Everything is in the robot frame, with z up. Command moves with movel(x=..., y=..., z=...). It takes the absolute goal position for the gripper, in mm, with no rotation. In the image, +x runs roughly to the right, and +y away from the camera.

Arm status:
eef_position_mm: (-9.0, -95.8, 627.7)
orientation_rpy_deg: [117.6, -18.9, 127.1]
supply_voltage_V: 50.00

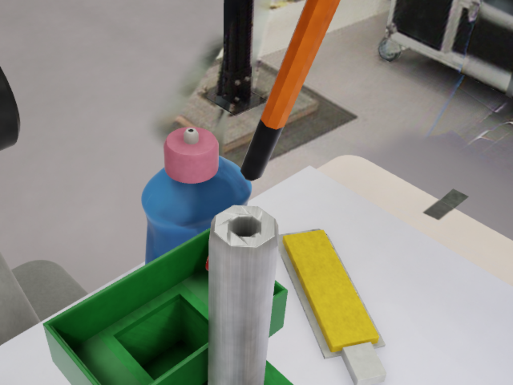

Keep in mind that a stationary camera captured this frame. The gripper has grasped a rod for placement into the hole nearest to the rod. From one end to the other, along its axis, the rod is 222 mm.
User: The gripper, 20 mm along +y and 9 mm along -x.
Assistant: movel(x=-18.0, y=-75.8, z=627.7)

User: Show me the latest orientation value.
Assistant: [117.6, -18.9, 127.1]
